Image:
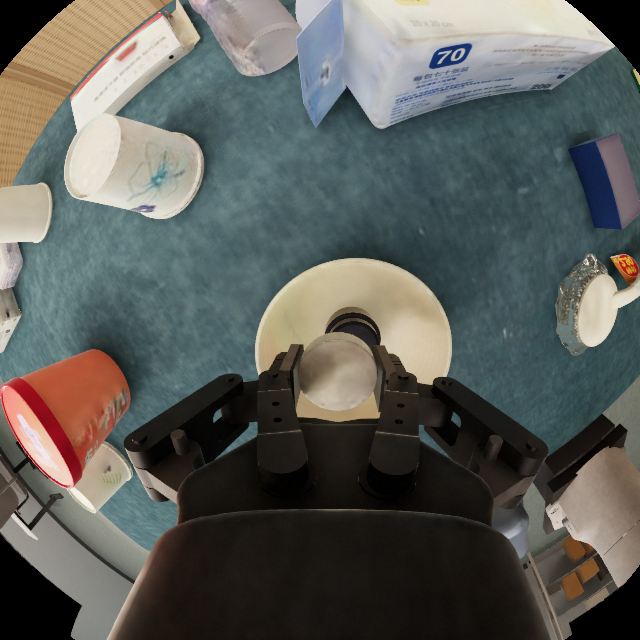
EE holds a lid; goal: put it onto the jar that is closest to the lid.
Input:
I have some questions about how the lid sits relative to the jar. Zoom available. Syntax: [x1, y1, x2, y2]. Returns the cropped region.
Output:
[270, 270, 420, 420]
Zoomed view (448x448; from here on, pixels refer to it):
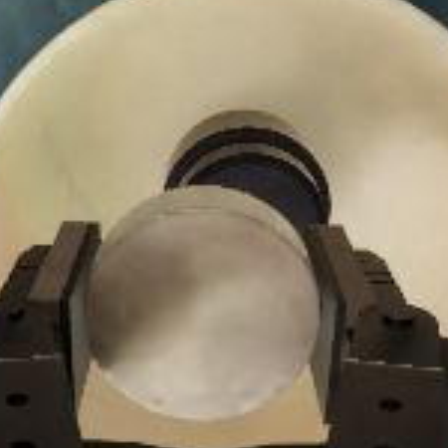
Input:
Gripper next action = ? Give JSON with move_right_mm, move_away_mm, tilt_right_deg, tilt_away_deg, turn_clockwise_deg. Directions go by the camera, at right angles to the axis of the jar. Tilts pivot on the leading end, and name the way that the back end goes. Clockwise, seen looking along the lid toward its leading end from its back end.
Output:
{"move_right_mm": 10.3, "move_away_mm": 3.5, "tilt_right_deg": 0, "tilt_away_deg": 1, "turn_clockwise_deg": 0}
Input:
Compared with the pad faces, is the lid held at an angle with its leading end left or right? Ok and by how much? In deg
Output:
0 degrees
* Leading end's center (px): (202, 290)
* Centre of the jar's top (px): (249, 231)
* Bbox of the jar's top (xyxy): [172, 157, 325, 299]
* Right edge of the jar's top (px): (327, 223)
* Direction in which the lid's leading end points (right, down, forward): [0.06, -0.27, 0.96]
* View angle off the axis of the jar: 23 degrees
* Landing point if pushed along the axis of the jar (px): (201, 220)
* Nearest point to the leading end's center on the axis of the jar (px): (260, 302)
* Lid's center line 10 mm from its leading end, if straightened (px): (202, 316)
